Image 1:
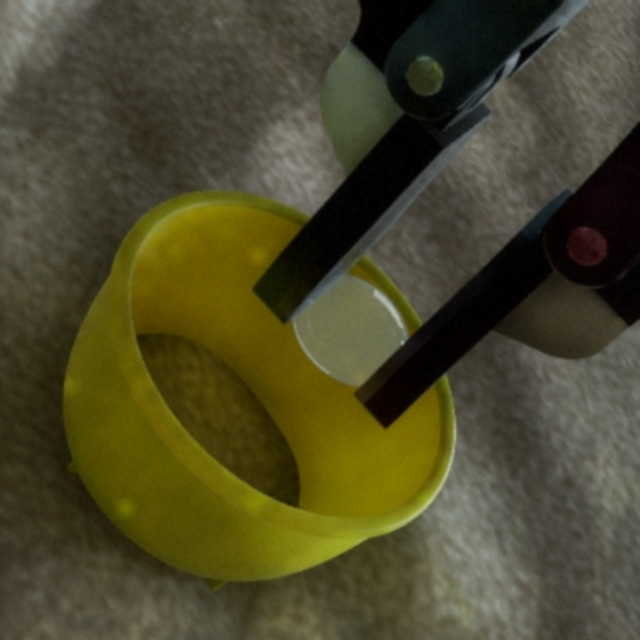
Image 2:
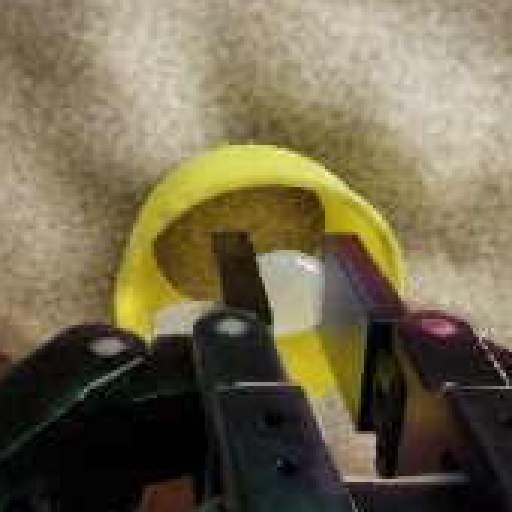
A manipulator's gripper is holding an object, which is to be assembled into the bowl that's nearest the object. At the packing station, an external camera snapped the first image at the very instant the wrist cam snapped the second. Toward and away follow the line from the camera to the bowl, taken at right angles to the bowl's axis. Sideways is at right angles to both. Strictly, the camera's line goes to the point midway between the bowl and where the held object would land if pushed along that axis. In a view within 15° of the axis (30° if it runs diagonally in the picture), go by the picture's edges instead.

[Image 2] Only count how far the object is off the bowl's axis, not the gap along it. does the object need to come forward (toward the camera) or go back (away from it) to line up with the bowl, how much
back, 5 mm

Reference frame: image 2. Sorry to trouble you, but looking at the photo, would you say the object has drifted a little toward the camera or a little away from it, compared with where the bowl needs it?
toward

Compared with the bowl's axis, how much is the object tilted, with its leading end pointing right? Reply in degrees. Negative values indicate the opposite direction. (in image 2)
2

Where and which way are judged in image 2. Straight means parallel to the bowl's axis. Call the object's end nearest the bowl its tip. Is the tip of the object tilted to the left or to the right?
The tip is tilted to the right.
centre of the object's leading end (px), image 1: (339, 341)
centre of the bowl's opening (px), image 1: (294, 352)
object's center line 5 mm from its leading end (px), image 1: (357, 322)
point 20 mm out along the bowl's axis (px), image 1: (374, 275)
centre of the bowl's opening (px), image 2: (260, 304)
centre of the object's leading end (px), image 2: (280, 284)
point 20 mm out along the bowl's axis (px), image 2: (278, 364)
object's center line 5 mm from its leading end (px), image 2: (284, 298)
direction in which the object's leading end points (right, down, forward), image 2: [-0.01, -0.51, 0.86]
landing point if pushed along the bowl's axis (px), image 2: (277, 277)
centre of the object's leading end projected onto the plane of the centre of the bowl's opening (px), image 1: (329, 350)
